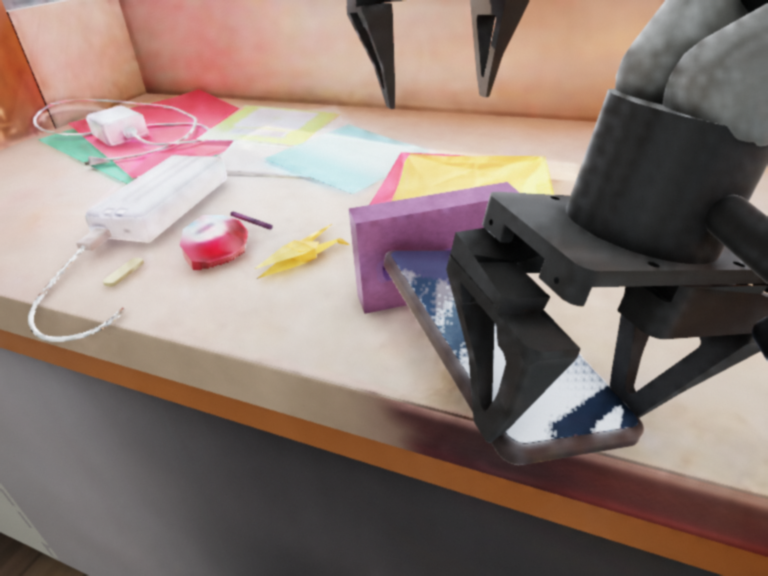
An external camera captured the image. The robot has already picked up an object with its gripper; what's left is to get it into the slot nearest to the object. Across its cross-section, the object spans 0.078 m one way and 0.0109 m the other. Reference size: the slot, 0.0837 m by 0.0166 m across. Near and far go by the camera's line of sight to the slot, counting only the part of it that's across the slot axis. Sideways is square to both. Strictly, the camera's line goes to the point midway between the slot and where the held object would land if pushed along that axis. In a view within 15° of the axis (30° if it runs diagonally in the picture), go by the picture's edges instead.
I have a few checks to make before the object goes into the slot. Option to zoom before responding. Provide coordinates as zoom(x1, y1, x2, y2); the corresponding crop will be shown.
zoom(300, 220, 640, 560)
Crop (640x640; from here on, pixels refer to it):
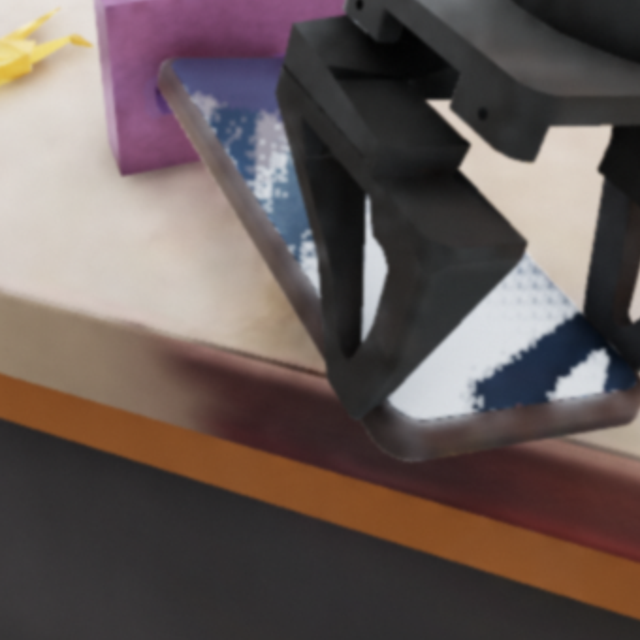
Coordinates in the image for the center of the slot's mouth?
[263, 76]
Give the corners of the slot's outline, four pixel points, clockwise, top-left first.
[154, 78], [368, 38], [365, 75], [157, 115]
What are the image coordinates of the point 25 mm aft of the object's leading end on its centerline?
[279, 102]
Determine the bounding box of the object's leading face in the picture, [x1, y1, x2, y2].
[161, 54, 335, 78]
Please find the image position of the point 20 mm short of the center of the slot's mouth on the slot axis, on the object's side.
[282, 104]
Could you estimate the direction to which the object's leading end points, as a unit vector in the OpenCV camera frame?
[-0.32, -0.55, 0.77]
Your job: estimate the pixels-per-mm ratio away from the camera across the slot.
2.1
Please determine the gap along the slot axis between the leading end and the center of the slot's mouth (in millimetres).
5 mm
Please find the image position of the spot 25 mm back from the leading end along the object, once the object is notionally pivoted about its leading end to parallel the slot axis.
[275, 102]
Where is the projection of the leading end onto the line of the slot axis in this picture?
[267, 83]
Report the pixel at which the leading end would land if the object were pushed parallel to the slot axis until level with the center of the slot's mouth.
[247, 59]
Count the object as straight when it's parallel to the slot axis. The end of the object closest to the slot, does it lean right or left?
It leans left.
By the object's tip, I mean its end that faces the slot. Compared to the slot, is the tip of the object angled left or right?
Left.
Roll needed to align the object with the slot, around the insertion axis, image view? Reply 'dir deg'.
ccw 14.0
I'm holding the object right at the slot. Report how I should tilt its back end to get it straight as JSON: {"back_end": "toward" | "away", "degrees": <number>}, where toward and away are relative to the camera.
{"back_end": "toward", "degrees": 3.1}
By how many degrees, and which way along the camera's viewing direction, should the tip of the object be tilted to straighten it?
3.1° away from the camera
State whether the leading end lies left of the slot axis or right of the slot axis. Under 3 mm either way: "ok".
ok
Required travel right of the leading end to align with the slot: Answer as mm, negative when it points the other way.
2
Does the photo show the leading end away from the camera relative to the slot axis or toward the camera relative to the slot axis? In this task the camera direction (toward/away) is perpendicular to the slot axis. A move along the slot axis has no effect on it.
toward
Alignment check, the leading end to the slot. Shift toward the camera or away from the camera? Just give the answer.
away
